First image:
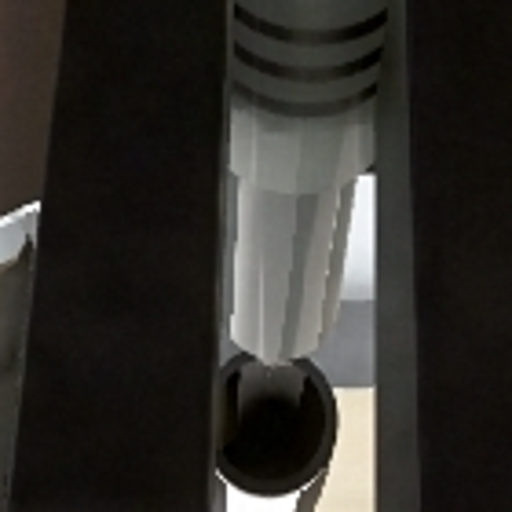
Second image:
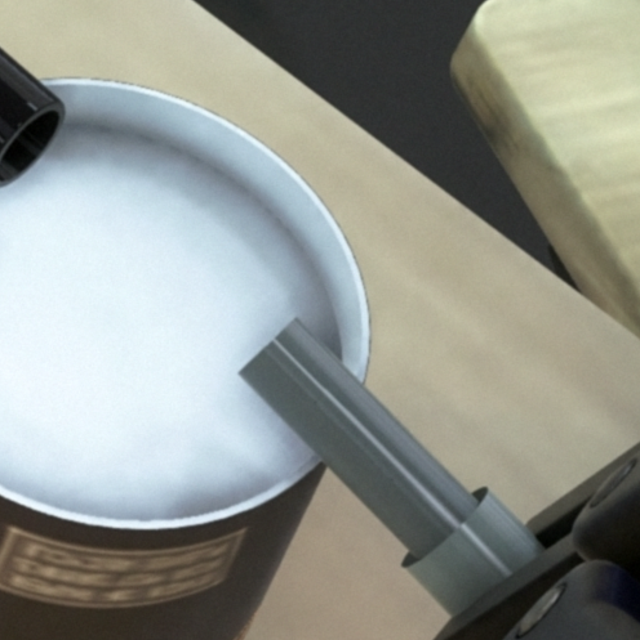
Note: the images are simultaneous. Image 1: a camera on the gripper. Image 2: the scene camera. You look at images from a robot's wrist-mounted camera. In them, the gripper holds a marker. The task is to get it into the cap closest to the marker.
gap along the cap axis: 35 mm
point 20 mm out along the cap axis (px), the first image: (278,356)
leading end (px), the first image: (278,300)
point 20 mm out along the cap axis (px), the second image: (157,258)
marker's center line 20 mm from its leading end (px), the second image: (398,480)

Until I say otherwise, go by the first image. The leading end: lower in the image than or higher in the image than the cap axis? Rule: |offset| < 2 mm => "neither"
neither
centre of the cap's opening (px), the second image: (28,146)
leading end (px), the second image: (266,345)
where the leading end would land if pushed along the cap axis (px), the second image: (32,141)
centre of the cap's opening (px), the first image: (269,417)
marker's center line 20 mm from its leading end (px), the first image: (290,159)
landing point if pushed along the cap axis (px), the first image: (261,420)
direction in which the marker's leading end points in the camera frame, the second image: [-0.69, -0.72, 0.12]

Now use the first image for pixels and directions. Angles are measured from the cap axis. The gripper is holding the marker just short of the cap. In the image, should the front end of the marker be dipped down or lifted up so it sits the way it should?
up

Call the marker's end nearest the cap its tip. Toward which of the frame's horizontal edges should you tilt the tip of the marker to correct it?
Toward the top edge
